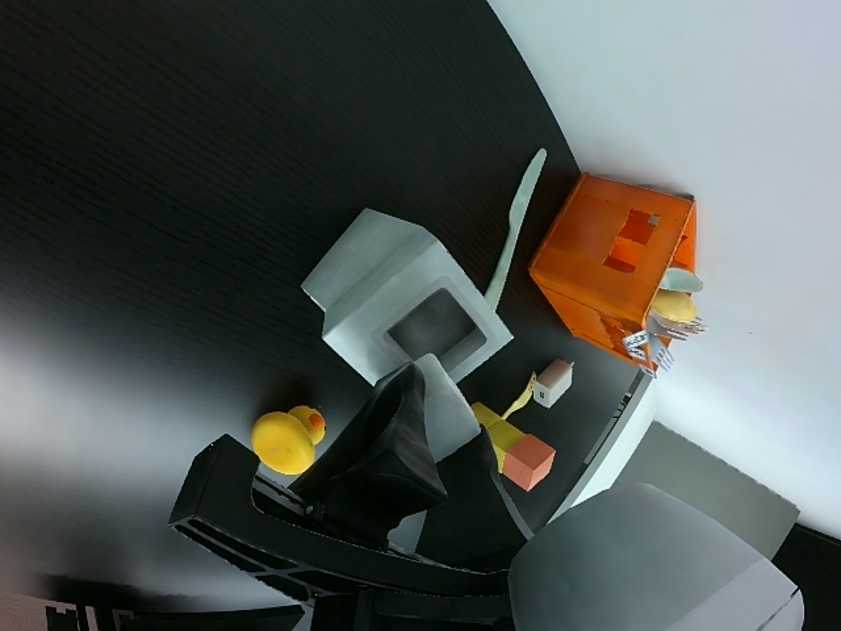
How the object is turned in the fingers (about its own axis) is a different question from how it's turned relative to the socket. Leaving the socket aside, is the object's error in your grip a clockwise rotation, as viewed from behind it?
Yes
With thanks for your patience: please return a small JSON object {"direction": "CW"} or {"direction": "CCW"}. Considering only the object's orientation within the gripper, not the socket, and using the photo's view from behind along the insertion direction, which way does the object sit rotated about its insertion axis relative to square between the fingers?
{"direction": "CW"}
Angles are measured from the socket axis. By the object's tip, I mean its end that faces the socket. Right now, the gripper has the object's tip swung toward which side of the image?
Left
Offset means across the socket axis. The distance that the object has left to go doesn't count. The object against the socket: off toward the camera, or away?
away
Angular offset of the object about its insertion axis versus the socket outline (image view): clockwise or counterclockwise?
clockwise
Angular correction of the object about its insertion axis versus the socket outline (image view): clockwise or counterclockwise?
counterclockwise
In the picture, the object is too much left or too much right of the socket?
Too much left
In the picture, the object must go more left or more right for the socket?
More right
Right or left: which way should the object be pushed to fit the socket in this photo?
It should be pushed to the right.
